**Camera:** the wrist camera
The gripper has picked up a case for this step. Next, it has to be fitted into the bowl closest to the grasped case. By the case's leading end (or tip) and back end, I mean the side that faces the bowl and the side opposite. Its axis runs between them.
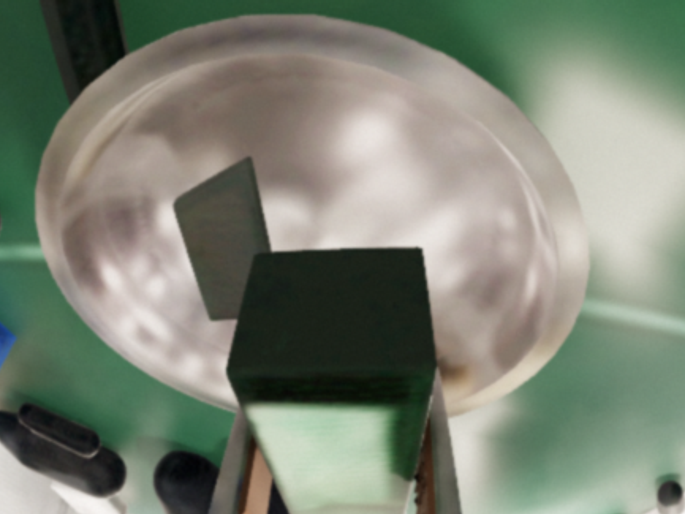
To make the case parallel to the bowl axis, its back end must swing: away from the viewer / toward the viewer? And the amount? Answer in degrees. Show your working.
If it were straight, the case would be seen about 56° from end-on
It's seen about 53° from end-on
Its back end leans 56 - 53 = 3° toward the viewer, so its leading end points away from the viewer
Answer: away, 3°
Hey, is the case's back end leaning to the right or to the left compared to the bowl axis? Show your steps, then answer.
Leading end at x=346, y=362
30 mm back along its center line: x=342, y=439
If it were straight, that would be at x=335, y=441
The difference has a component of 6.3 px to the right
At about 3.19 px/mm, that's 6.3 / 3.19 = 2.0 mm
Its back end leans asin(2.0 / 30) = 4° that way, so its leading end points to the left
Answer: right
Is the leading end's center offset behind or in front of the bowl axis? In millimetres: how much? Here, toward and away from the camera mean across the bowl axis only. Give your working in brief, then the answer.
Leading end at x=346, y=362, bowl at x=294, y=307
Gap along the axis ≈ 10.6 mm
Pushed straight in, it lands at x=349, y=338
Its miss has a component of 20.6 px away from the viewer
Scale that way ≈ 1.77 px/mm
Offset = 20.6 / 1.77 = 11.6 mm
Answer: behind, 11.6 mm
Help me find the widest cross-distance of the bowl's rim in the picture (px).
503 px
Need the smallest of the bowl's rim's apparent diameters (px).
359 px
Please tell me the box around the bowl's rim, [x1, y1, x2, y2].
[61, 54, 558, 424]
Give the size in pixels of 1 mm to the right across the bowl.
3.0
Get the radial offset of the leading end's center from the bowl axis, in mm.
23.8 mm
